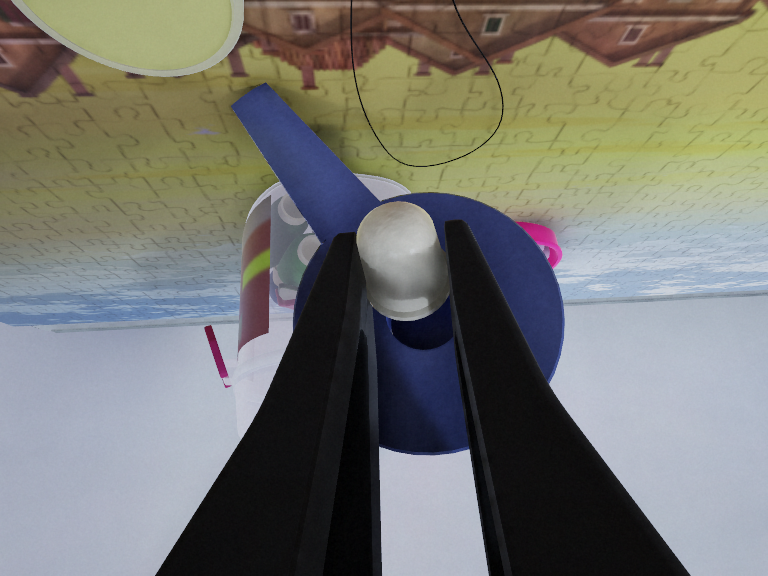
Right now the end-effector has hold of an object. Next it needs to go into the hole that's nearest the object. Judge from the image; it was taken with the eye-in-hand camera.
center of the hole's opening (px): [423, 311]
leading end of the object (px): [407, 279]
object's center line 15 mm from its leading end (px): [394, 235]
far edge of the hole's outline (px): [415, 276]
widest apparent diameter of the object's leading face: 90 px
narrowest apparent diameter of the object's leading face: 80 px
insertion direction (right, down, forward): [0.13, 0.30, 0.94]
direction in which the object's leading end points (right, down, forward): [0.17, 0.41, 0.90]
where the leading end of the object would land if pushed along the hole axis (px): [416, 313]
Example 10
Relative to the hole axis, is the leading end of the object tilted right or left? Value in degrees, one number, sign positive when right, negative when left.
1
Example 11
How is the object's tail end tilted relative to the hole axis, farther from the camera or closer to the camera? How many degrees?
farther, 7°
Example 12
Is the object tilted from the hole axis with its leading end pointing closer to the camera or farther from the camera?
closer
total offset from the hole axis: 2 mm
